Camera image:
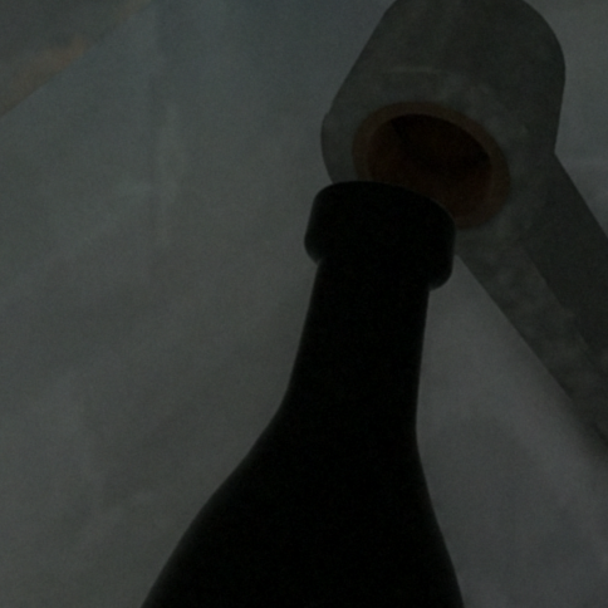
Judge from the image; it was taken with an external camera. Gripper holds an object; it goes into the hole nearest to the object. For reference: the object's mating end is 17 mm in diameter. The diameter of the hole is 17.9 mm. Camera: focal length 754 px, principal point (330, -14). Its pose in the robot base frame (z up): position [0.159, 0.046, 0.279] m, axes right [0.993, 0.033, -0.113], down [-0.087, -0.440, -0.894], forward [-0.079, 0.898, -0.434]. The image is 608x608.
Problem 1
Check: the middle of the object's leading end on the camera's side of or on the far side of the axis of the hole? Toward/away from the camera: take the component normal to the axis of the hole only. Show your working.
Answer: Leading end at (385, 209), hole at (428, 168)
Gap along the axis ≈ 15.5 mm
Pushed straight in, it lands at (417, 129)
Its miss has a component of 31.7 px towards the camera
Scale that way ≈ 5.59 px/mm
Offset = 31.7 / 5.59 = 5.7 mm
Final answer: Camera's side

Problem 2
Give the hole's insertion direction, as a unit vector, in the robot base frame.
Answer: [0.31, 0.95, 0.00]

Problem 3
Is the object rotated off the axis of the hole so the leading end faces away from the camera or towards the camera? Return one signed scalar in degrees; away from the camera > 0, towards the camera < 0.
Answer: -21

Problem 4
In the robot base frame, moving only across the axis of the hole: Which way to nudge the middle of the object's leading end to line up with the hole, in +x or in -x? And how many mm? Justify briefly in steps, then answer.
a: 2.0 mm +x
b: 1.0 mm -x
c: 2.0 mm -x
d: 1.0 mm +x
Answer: Move right ≈ 3.2 mm, along [0.89, -0.29, -0.34]
Move away from the camera ≈ 5.7 mm, along [-0.32, 0.10, -0.94]
x: 3.2 × 0.89 + 5.7 × -0.32 = 1.0 mm
Final answer: d

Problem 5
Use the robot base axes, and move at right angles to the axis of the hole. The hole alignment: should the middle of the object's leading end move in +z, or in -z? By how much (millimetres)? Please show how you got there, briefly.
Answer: Move right ≈ 3.2 mm, along [0.89, -0.29, -0.34]
Move away from the camera ≈ 5.7 mm, along [-0.32, 0.10, -0.94]
z: 3.2 × -0.34 + 5.7 × -0.94 = -6.4 mm
Final answer: -z, 6.4 mm

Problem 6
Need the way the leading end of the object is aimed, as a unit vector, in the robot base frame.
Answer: [0.23, 0.89, 0.39]

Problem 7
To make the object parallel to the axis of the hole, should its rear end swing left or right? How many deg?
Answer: Left, 11 deg

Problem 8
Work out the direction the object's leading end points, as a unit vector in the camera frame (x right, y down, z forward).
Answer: [0.21, -0.76, 0.61]

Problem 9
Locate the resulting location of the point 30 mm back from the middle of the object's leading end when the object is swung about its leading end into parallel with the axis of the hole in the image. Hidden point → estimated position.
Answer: (285, 454)

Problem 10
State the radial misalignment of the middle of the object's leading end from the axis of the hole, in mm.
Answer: 6.5 mm
